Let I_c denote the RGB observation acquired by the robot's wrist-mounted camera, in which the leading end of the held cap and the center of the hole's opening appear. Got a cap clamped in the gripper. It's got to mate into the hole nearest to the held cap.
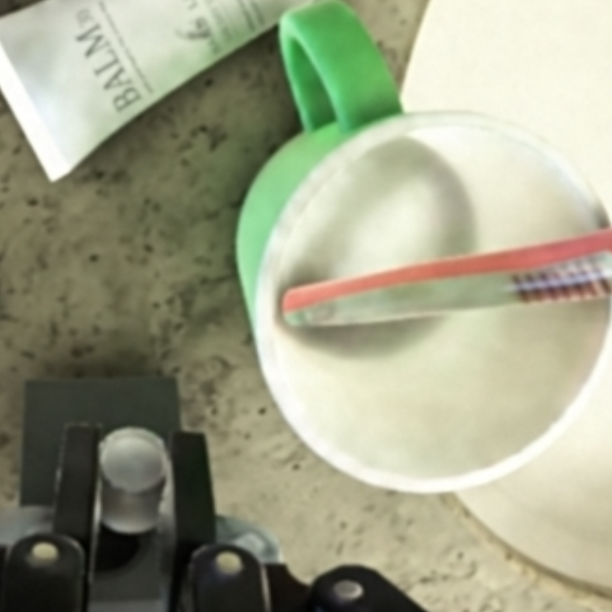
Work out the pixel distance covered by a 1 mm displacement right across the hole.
4.4
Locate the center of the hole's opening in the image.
(97, 534)
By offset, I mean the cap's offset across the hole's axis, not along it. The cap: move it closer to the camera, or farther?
Farther
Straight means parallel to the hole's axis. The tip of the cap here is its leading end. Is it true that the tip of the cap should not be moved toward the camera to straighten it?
No
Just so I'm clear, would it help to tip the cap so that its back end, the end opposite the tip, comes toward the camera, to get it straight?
No
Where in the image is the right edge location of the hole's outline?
(142, 532)
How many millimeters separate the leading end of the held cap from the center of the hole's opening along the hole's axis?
18.6 mm
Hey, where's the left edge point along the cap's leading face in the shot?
(88, 497)
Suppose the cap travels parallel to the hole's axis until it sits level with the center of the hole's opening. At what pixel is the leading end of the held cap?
(130, 538)
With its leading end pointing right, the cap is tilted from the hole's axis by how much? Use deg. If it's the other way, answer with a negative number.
-3
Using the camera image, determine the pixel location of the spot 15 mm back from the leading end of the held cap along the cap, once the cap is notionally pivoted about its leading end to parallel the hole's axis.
(129, 457)
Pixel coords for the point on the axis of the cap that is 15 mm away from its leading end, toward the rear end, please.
(133, 466)
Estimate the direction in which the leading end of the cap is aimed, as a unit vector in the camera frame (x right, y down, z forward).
[-0.09, 0.69, 0.72]
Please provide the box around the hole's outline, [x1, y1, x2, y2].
[53, 497, 141, 572]
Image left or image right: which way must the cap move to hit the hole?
Image left
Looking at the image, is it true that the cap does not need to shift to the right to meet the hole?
Yes
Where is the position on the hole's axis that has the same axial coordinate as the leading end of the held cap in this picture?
(94, 492)
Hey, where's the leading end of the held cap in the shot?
(130, 496)
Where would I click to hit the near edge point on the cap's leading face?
(131, 534)
